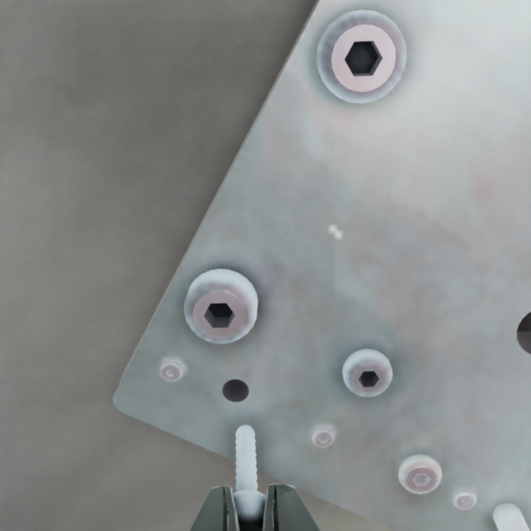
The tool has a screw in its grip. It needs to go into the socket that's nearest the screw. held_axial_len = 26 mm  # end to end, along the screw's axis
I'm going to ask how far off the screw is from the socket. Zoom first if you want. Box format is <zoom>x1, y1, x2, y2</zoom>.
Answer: <zoom>100, 271, 360, 531</zoom>
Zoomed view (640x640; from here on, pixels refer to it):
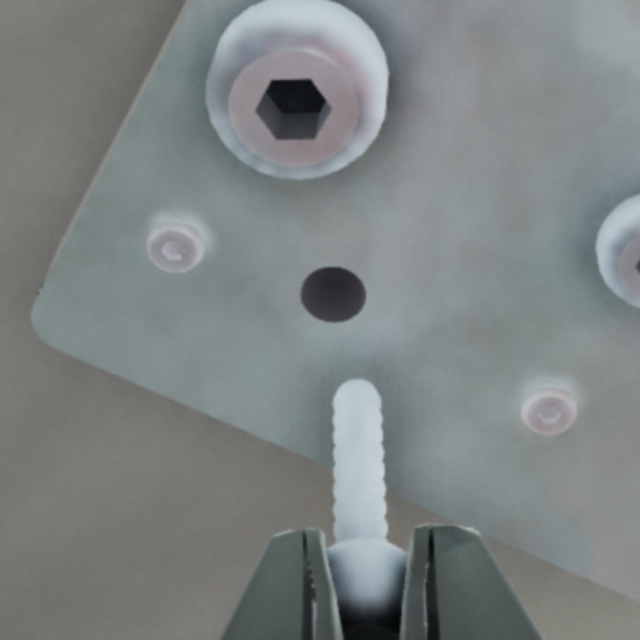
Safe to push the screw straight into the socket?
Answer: No. Tilt the screw's back end 4° left, pivoting on its leading end. Move the screw 0.3 cm left and 0.7 cm to the near side. Then push it straight in.
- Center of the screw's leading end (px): (356, 395)
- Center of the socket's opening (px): (333, 294)
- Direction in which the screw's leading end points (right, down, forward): [-0.05, -0.38, 0.92]
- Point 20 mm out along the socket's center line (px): (311, 474)
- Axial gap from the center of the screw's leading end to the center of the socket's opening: 0.2 cm
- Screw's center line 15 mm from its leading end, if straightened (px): (344, 537)
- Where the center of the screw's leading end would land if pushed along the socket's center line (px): (358, 376)
